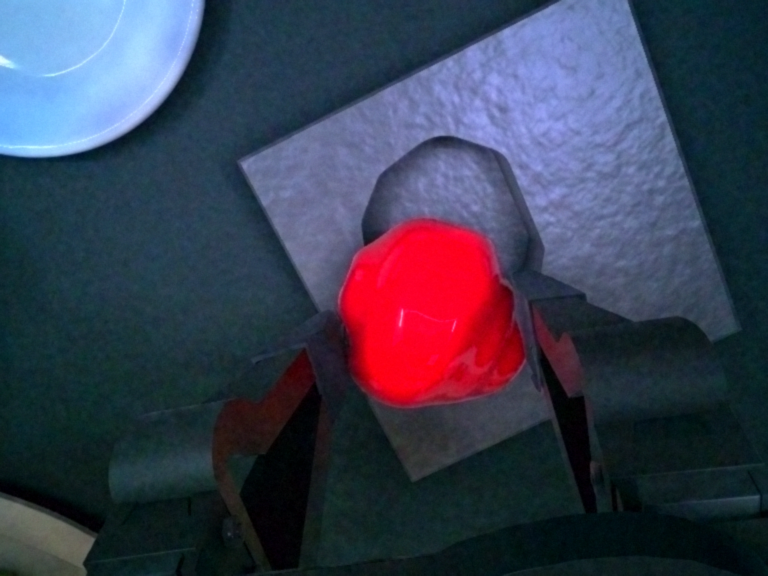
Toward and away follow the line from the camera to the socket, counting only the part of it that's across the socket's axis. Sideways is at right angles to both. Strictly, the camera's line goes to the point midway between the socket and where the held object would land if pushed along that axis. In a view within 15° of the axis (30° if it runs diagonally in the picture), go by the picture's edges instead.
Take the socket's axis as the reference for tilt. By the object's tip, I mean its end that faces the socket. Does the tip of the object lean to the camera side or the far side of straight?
It leans to the camera side, by 5°.
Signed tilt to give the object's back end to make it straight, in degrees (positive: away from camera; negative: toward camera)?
-5°
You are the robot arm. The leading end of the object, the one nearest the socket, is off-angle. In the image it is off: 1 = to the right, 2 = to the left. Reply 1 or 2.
1
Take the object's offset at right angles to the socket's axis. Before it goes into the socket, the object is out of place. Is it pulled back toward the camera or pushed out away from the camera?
Pushed out
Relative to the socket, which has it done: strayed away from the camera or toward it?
away
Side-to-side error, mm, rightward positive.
-15.4 mm
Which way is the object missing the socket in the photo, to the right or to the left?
It's missing it to the left.
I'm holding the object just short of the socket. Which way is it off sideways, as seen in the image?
Left.
